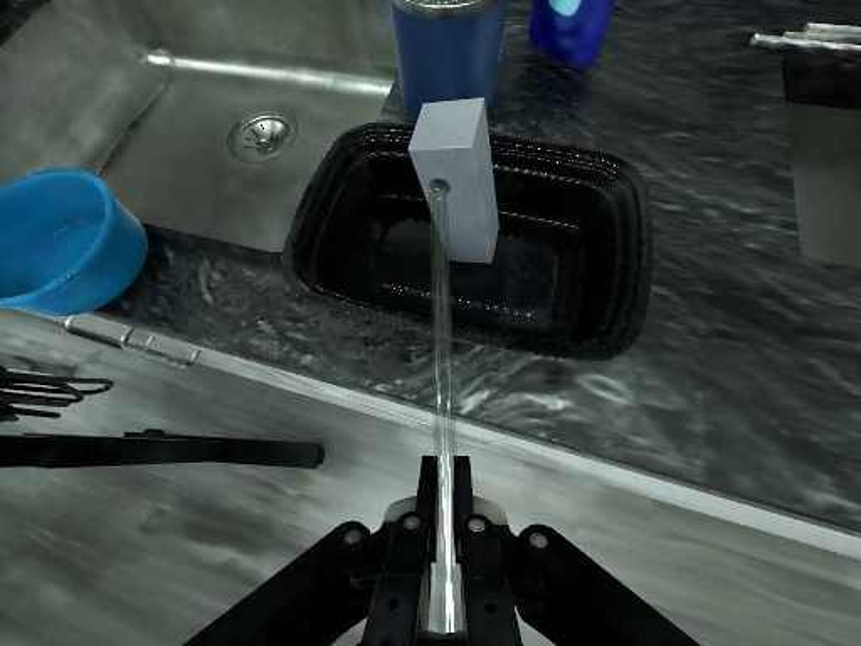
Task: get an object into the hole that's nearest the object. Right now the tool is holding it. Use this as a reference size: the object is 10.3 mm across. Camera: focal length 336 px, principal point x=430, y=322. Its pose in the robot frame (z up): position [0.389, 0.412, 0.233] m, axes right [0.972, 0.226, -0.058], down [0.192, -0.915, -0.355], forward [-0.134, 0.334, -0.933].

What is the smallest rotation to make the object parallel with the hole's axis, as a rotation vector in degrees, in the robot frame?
[-4, 0, -14]
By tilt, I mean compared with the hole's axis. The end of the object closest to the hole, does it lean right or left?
It leans left.
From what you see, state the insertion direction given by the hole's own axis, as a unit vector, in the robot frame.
[0.00, 1.00, 0.00]
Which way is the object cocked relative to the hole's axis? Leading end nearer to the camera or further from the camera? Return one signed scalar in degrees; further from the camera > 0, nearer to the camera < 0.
-1
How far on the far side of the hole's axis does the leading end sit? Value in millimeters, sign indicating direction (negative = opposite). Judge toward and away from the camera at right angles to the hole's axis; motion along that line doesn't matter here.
1
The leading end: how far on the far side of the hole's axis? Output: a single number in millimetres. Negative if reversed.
1
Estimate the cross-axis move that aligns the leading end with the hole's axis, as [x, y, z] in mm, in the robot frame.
[0.1, 0.0, 0.8]
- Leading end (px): x=438, y=193
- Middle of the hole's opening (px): x=439, y=187
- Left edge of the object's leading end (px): x=429, y=192
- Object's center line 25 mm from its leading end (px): x=439, y=231
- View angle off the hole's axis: 49 degrees
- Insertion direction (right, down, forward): [0.23, -0.92, 0.33]
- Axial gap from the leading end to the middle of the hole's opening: 4 mm
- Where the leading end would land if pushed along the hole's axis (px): x=439, y=188
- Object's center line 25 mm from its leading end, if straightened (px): x=428, y=229
